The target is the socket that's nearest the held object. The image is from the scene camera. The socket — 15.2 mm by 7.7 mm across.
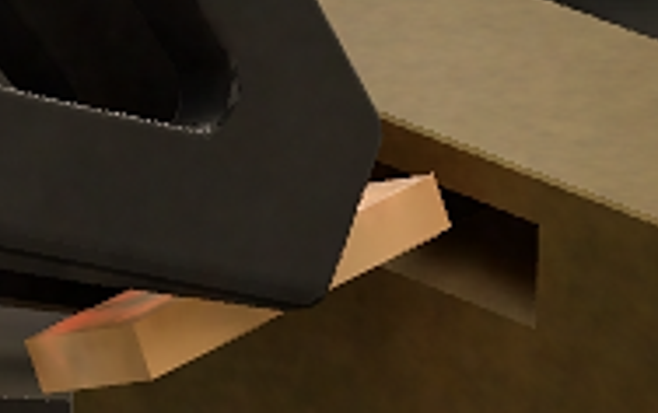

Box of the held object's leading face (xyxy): [322, 174, 451, 243]
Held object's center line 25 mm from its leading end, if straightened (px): x=127, y=322
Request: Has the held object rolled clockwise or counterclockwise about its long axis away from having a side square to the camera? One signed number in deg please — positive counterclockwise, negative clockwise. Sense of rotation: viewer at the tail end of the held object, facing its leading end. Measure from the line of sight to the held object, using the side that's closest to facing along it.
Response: -12.0
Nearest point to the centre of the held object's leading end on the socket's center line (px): x=422, y=256
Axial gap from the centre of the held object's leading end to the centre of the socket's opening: 3 mm
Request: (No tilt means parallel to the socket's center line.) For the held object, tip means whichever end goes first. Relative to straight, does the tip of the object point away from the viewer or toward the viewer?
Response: toward
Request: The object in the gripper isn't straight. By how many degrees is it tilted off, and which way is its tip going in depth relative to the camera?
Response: 2.5°, tip toward the camera
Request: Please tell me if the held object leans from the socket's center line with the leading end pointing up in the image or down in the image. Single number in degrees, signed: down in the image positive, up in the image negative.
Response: -2.4
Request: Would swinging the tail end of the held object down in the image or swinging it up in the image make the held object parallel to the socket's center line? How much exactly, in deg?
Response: Up, 2.4 degrees
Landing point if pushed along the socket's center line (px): x=416, y=196
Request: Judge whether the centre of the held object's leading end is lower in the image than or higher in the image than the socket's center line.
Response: Higher
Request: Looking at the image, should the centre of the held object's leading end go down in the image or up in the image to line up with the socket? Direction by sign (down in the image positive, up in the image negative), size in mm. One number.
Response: 4
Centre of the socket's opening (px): x=452, y=242
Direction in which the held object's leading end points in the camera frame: [0.72, -0.34, 0.61]
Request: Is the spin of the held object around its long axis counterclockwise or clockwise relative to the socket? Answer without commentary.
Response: Counterclockwise
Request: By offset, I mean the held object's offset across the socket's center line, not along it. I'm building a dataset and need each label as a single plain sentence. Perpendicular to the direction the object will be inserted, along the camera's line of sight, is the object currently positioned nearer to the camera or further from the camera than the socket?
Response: It is positioned further from the camera.
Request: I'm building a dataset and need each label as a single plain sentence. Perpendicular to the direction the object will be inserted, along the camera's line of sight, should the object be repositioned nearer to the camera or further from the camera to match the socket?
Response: It should be repositioned nearer to the camera.
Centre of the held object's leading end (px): x=386, y=209
